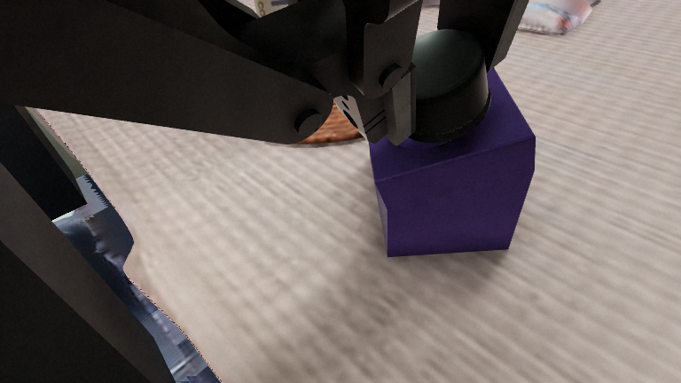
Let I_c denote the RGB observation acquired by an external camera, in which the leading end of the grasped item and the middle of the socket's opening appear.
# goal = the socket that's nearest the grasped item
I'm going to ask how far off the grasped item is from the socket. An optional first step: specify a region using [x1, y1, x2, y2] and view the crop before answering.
[300, 0, 560, 260]
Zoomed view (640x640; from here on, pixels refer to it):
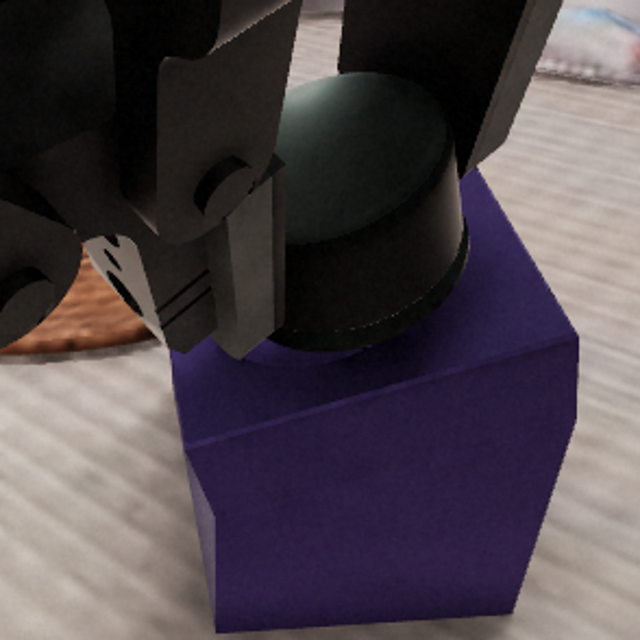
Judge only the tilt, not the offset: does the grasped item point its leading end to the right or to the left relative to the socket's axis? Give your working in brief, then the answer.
Leading end at (345, 260)
10 mm back along its center line: (331, 202)
If it were straight, that would be at (333, 197)
The difference has a component of 3.4 px to the left
At about 8.67 px/mm, that's 3.4 / 8.67 = 0.4 mm
Its rear end leans asin(0.4 / 10) = 2° that way, so its leading end points to the right
=> Right
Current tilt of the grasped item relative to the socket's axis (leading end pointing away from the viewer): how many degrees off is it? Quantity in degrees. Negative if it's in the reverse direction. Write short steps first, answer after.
Leading end at (345, 260)
10 mm back along its center line: (331, 202)
If it were straight, that would be at (333, 197)
The difference has a component of 4.6 px toward the viewer
At about 5.0 px/mm, that's 4.6 / 5.0 = 0.9 mm
Its rear end leans asin(0.9 / 10) = 5° that way, so its leading end points away from the viewer
=> 5
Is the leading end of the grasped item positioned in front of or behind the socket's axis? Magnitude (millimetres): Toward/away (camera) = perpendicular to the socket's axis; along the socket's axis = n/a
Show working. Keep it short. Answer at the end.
Leading end at (345, 260), socket at (313, 286)
Gap along the axis ≈ 8.4 mm
Pushed straight in, it lands at (355, 307)
Its miss has a component of 30.8 px toward the viewer
Scale that way ≈ 4.84 px/mm
Offset = 30.8 / 4.84 = 6.4 mm
=> In front, 6.4 mm
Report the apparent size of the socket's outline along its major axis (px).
224 px
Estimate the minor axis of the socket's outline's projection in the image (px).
142 px
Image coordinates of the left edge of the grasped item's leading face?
(234, 293)
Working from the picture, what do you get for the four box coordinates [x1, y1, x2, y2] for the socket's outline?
[208, 215, 426, 367]
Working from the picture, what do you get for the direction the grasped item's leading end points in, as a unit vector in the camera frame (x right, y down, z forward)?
[0.38, 0.52, 0.76]
